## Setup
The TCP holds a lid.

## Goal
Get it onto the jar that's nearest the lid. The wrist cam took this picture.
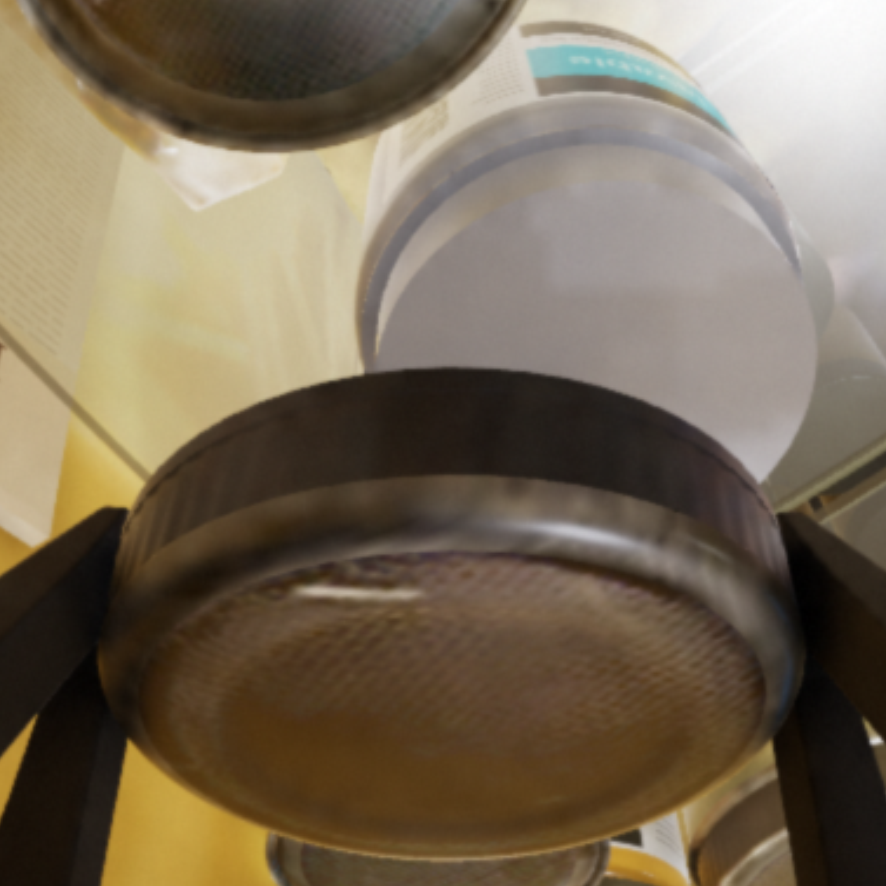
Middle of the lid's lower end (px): (451, 611)
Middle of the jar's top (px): (600, 389)
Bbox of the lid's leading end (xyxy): [119, 367, 782, 764]
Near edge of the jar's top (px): (579, 180)
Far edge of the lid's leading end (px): (490, 762)
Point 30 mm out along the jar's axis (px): (634, 532)
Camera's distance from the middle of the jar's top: 15.3 cm
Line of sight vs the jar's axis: 34.0 degrees
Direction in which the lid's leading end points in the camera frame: [-0.01, -0.54, 0.84]
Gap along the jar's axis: 42 mm
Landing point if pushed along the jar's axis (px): (446, 391)

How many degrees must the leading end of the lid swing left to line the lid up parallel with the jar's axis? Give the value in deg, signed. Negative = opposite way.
+1.9

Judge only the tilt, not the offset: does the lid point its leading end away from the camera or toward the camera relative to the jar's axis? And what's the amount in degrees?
Toward, 10.0 degrees

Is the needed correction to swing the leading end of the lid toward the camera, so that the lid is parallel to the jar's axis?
No

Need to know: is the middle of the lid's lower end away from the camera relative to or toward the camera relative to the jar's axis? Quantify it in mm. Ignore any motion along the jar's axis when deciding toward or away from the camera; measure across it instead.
Toward, 3 mm
